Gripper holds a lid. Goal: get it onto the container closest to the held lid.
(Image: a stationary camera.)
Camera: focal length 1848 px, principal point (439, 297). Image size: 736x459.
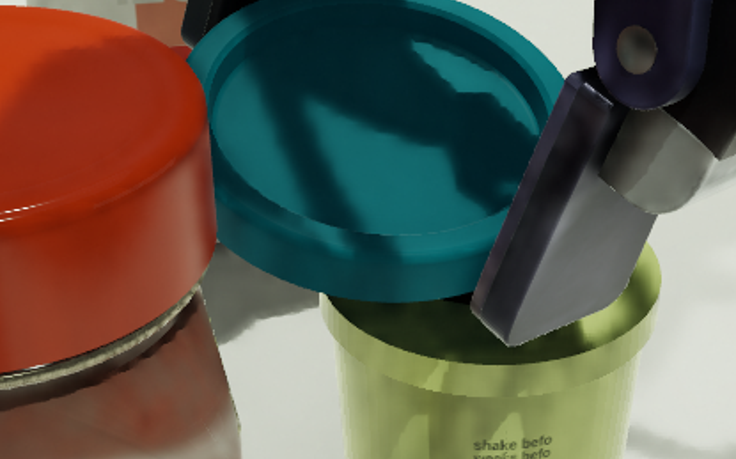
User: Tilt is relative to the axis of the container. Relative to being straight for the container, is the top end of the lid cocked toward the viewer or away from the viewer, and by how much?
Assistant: Toward the viewer, 14°

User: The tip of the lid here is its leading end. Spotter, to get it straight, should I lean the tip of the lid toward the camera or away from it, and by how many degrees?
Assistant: Toward the camera, 14°

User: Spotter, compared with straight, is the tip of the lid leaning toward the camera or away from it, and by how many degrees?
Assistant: Away from the camera, 14°

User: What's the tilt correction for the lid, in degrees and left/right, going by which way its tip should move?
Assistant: 6° right

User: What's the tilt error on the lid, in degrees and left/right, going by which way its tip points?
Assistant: 6° left

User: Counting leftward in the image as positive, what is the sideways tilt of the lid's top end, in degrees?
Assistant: -6°

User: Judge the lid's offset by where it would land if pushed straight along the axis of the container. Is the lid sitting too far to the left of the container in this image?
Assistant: Yes

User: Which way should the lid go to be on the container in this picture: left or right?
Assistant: right

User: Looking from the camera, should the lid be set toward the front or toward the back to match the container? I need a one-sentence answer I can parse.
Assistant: It should be set toward the back.

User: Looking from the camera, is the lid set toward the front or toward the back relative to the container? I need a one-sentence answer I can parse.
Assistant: It is set toward the front.

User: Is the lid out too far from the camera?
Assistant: No
